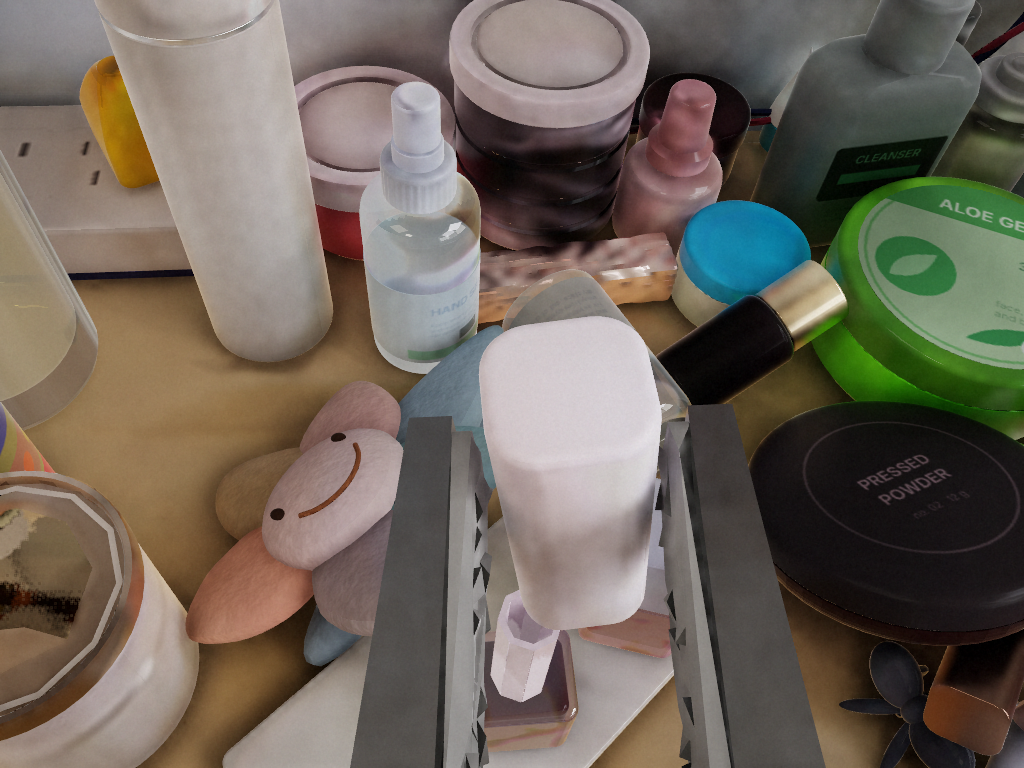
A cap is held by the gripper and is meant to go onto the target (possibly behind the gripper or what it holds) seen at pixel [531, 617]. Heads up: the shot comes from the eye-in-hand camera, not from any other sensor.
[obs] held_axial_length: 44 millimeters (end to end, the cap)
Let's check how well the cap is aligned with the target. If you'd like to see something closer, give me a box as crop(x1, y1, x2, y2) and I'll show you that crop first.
crop(240, 258, 750, 768)
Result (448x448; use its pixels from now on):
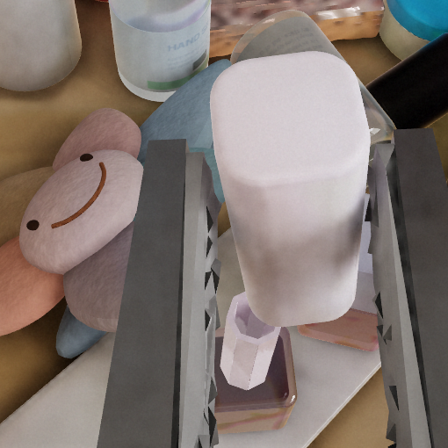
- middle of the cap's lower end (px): (298, 272)
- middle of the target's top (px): (255, 316)
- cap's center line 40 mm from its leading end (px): (288, 128)
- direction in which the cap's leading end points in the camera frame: [0.09, 0.56, 0.82]
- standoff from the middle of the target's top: 73.1 mm
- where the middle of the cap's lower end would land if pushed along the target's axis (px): (260, 399)
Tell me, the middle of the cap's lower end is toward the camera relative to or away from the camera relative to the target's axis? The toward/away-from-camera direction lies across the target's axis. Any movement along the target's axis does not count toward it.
toward
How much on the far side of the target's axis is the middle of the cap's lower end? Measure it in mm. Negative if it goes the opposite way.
-18.8
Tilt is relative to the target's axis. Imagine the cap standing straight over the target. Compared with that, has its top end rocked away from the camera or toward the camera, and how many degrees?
Toward the camera, 3 degrees.
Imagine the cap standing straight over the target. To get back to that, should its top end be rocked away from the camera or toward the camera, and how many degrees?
Away from the camera, 3 degrees.
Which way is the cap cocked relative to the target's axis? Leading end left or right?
right
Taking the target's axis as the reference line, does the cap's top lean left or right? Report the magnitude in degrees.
left, 8 deg
